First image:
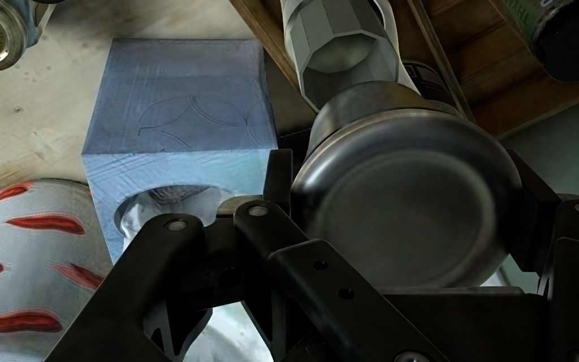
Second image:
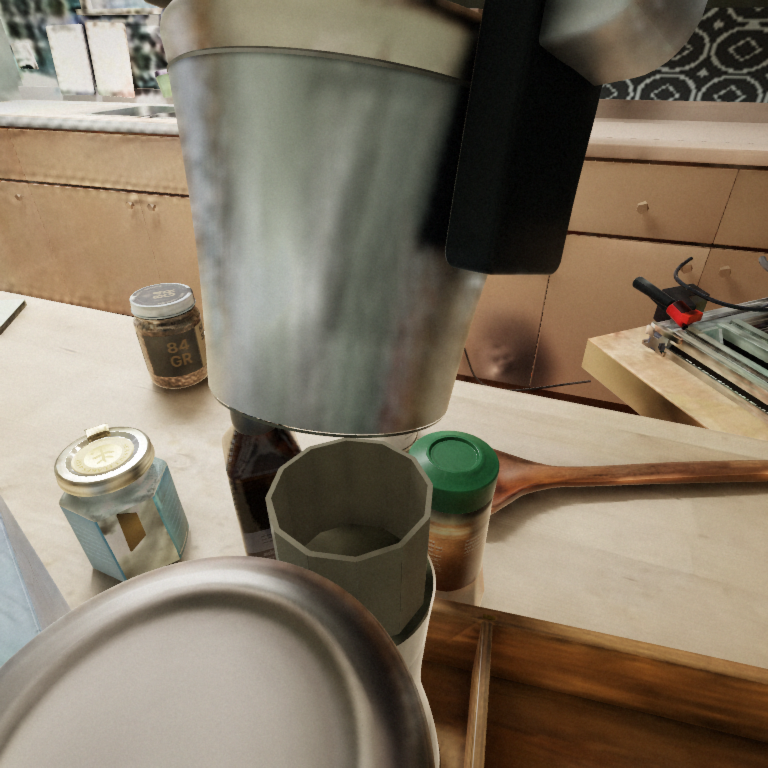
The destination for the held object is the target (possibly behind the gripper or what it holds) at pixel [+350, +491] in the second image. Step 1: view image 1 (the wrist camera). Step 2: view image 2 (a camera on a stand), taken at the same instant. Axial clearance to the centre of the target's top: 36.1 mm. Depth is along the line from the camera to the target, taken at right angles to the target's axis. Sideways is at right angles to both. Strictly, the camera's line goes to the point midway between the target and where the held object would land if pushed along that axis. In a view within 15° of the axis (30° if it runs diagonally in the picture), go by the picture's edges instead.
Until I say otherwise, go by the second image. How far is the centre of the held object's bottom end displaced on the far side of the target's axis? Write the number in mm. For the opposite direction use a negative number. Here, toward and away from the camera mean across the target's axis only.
-6.0
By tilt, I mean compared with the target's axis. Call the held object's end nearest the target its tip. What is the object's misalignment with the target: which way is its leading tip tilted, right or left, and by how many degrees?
Left, 9.2 degrees
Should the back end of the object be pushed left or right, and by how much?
Left, 9.2°
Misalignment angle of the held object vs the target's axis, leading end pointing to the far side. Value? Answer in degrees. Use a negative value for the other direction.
-16.0
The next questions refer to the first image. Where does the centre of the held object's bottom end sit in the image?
(373, 142)
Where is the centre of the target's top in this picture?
(349, 77)
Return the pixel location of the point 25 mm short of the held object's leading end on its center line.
(384, 170)
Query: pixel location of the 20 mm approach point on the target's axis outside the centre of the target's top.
(359, 104)
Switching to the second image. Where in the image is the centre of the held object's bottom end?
(330, 390)
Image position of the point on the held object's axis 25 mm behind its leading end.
(344, 268)
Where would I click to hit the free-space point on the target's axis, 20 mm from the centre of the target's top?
(347, 431)
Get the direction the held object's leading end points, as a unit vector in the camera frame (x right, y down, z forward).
[-0.13, 0.95, 0.29]
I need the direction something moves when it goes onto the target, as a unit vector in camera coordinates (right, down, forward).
[0.00, 0.83, 0.56]
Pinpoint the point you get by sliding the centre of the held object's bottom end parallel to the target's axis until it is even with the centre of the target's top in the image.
(339, 510)
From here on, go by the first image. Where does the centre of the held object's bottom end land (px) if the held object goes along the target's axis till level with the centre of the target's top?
(354, 89)
